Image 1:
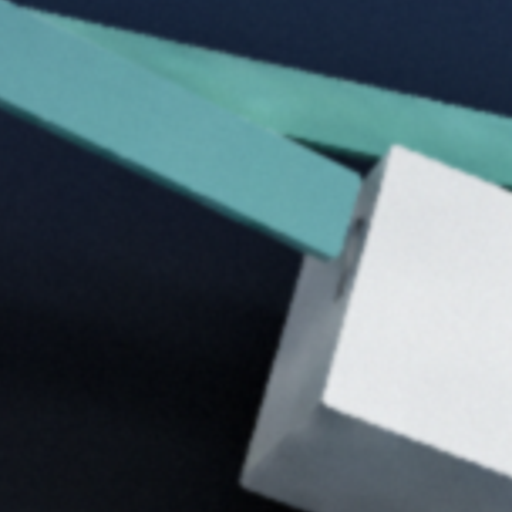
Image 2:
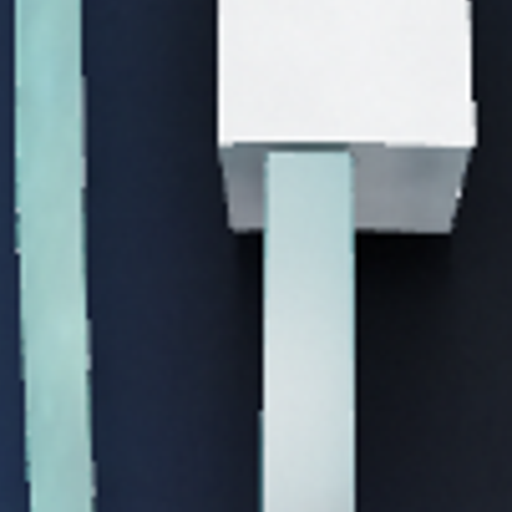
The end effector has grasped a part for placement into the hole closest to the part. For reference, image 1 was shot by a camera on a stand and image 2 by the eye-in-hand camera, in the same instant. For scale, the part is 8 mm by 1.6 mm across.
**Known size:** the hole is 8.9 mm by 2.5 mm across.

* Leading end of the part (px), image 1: (347, 220)
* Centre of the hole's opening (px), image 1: (350, 254)
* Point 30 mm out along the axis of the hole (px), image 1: (13, 120)
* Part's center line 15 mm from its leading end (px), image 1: (185, 142)
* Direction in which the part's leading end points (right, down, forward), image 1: [0.85, 0.43, 0.30]
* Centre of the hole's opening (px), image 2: (311, 160)
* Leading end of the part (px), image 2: (309, 156)
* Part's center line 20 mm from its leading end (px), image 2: (308, 325)
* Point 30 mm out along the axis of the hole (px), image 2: (312, 426)
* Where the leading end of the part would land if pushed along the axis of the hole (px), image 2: (309, 139)
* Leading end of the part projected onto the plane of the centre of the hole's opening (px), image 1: (370, 230)

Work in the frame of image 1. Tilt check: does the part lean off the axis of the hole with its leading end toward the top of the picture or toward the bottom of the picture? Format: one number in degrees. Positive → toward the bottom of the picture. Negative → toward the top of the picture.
4

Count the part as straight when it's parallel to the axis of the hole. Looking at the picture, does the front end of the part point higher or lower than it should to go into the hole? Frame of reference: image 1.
lower

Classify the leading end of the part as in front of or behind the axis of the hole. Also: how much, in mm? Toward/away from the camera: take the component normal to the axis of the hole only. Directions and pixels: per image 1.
4 mm in front

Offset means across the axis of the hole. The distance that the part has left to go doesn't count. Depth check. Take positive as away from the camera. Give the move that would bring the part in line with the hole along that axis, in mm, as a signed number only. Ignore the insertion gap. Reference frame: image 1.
+4

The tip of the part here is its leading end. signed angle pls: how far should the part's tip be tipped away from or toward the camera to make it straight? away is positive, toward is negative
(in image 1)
-6°
